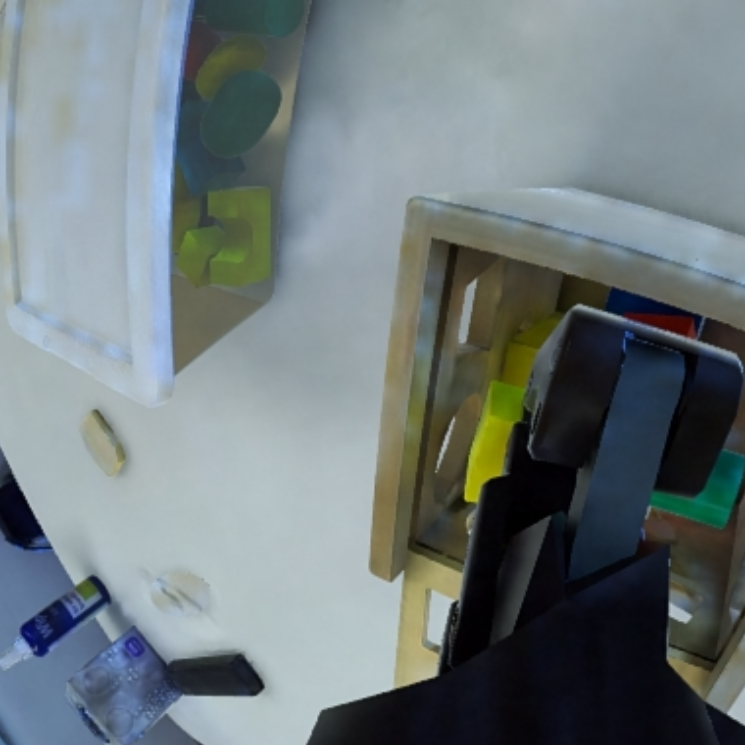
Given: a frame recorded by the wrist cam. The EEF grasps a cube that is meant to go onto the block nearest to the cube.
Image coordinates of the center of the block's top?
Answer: (534, 382)
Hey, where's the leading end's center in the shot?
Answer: (522, 430)
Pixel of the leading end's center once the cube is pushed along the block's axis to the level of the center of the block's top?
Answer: (565, 387)
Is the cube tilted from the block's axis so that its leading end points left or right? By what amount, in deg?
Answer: Left, 23°
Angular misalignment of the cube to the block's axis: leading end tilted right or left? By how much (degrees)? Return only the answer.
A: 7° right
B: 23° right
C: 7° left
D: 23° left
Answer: D
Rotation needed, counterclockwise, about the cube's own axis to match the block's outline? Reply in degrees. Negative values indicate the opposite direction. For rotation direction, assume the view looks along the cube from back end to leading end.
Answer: 6
